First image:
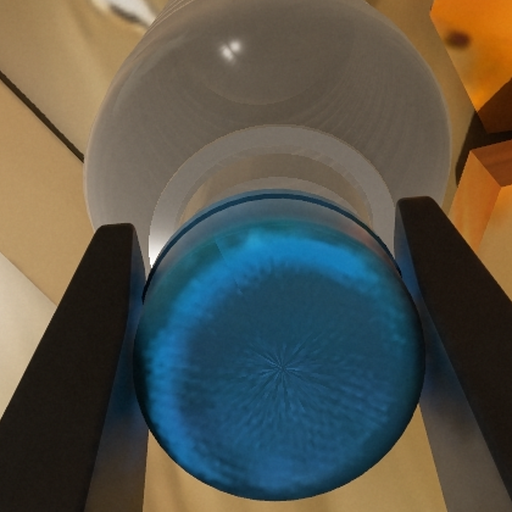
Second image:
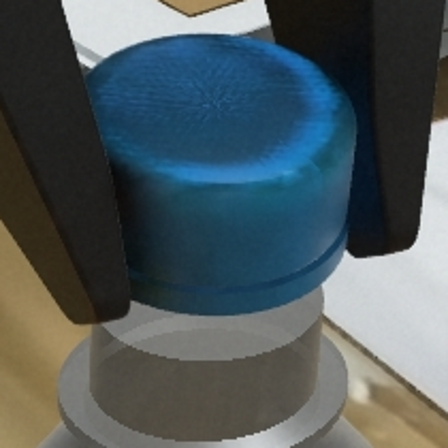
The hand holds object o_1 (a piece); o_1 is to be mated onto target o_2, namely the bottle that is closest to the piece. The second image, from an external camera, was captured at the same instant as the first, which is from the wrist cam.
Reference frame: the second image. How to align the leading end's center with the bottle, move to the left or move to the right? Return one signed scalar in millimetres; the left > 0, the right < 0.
0
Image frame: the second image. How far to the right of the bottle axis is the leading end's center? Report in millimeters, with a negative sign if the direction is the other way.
0
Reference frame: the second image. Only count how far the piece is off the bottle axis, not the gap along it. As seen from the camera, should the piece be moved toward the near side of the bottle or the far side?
near
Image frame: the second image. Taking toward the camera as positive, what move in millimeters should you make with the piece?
2 mm
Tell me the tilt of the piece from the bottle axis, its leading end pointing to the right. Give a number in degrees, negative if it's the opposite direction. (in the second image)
-4
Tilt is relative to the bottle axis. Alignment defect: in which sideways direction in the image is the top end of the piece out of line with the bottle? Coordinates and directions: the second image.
Right
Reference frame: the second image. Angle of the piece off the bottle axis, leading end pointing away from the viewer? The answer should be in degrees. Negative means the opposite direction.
8
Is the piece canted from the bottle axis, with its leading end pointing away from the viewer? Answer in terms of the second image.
Yes
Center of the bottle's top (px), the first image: [275, 274]
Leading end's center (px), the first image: [275, 320]
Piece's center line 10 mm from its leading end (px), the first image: [279, 348]
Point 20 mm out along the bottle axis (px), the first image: [287, 350]
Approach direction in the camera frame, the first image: [-0.08, -0.30, 0.95]
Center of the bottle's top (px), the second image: [207, 296]
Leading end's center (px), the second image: [203, 223]
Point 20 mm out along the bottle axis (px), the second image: [206, 139]
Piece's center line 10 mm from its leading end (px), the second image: [209, 151]
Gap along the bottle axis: 8 mm
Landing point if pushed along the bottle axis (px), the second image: [204, 285]
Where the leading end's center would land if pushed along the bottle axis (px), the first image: [271, 292]
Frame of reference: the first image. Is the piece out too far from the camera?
Yes
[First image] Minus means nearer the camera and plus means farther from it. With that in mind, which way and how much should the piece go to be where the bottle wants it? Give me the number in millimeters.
-2 mm
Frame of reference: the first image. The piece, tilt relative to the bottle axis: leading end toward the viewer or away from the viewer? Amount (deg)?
9° away
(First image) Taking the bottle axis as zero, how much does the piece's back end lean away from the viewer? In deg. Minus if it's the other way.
-9
